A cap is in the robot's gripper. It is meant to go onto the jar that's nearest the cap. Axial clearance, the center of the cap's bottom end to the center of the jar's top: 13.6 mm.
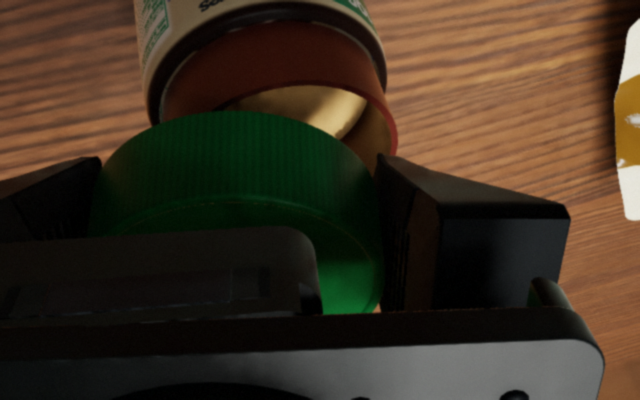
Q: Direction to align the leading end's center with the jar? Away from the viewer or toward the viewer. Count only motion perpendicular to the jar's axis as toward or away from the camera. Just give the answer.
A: away
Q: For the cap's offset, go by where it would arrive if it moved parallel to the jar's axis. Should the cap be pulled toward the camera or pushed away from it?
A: pushed
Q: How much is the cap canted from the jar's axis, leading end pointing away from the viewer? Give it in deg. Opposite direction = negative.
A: +4
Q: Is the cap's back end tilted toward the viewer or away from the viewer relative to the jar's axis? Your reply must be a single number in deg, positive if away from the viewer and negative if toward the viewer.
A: -4
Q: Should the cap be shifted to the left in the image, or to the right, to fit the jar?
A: It should be shifted to the right.
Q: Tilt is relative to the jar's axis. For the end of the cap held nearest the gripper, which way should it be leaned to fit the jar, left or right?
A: right
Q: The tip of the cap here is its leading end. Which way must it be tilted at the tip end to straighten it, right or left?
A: left
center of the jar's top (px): (287, 164)
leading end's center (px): (237, 212)
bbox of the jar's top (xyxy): [171, 79, 396, 232]
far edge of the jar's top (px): (298, 228)
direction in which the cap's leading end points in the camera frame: [-0.06, -0.77, 0.64]
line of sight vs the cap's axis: 51°
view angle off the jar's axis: 51°
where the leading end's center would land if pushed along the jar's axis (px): (229, 169)
